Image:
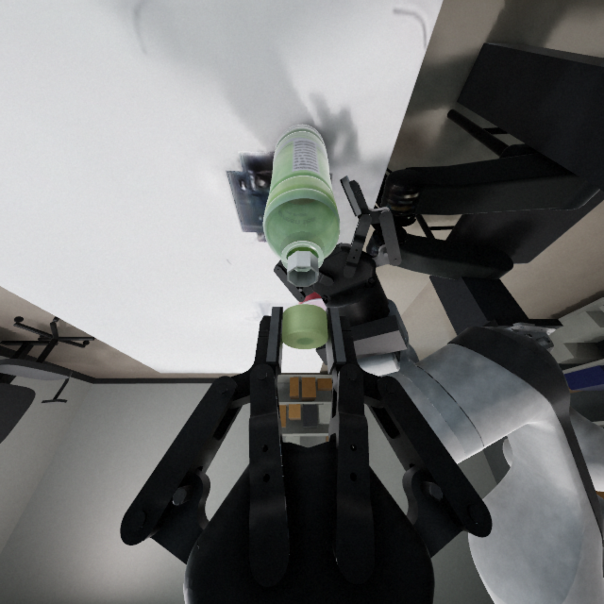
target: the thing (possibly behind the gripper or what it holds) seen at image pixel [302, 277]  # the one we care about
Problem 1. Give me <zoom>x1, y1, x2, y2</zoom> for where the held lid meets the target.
<zoom>230, 240, 360, 370</zoom>
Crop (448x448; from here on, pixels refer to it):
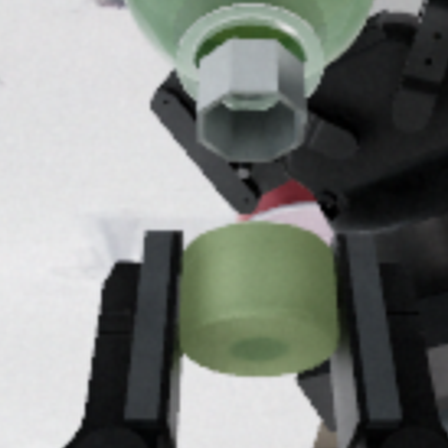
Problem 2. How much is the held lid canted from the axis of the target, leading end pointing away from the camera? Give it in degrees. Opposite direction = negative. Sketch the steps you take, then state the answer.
If it were straight, the held lid would be seen about 59° from end-on
It's seen about 59° from end-on
Its back end leans 59 - 59 = 0°
Answer: 0
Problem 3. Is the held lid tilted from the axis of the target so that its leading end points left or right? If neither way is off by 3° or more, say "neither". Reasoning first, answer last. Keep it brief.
Leading end at [257, 262]
10 mm back along its center line: [258, 309]
If it were straight, that would be at [258, 309]
The difference has a component of 0.2 px left
At about 5.45 px/mm, that's 0.2 / 5.45 = 0.0 mm
Its back end leans asin(0.0 / 10) = 0° that way
Answer: neither
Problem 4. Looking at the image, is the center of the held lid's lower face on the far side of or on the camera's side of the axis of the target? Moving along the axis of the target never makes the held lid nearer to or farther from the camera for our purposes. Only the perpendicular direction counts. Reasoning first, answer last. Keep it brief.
Leading end at [257, 262], target at [251, 128]
Gap along the axis ≈ 28.6 mm
Pushed straight on, it lands at [255, 149]
Its miss has a component of 20.8 px away from the camera
Scale that way ≈ 3.11 px/mm
Offset = 20.8 / 3.11 = 6.7 mm
Answer: far side
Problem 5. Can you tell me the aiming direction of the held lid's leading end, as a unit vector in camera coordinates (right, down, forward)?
[0.00, -0.82, 0.57]
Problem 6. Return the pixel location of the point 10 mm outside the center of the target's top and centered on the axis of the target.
[251, 165]
